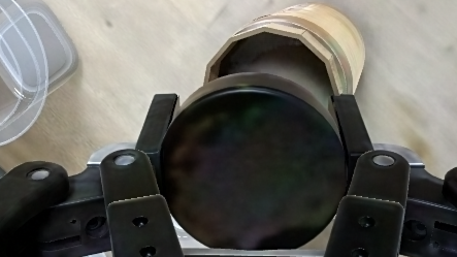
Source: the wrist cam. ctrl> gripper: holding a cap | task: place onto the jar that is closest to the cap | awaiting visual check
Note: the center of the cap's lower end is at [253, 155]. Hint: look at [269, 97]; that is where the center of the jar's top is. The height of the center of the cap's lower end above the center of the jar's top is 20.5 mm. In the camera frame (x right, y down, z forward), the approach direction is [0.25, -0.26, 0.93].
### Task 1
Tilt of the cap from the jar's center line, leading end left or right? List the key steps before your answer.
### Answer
Leading end at [253, 155]
10 mm back along its center line: [252, 171]
If it were straight, that would be at [245, 166]
The difference has a component of 6.9 px right
At about 3.79 px/mm, that's 6.9 / 3.79 = 1.8 mm
Its tail end leans asin(1.8 / 10) = 10° that way, so its leading end points left
Answer: Left

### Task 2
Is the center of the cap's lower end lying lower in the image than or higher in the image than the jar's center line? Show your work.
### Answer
Leading end at [253, 155], jar at [269, 97]
Gap along the axis ≈ 20.5 mm
Pushed straight on, it lands at [267, 134]
Its miss has a component of 37.7 px toward the bottom of the picture
Scale that way ≈ 3.19 px/mm
Offset = 37.7 / 3.19 = 11.8 mm
Answer: Lower

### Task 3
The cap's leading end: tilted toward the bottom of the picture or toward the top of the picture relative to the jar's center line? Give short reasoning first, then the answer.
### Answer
Leading end at [253, 155]
10 mm back along its center line: [252, 171]
If it were straight, that would be at [245, 166]
The difference has a component of 4.1 px toward the bottom of the picture
At about 3.65 px/mm, that's 4.1 / 3.65 = 1.1 mm
Its tail end leans asin(1.1 / 10) = 6° that way, so its leading end points toward the top of the picture
Answer: Up
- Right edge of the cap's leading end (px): [342, 155]
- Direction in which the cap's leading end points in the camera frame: [0.07, -0.38, 0.92]
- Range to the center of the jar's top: 17.9 cm
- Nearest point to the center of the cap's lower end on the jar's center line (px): [254, 113]
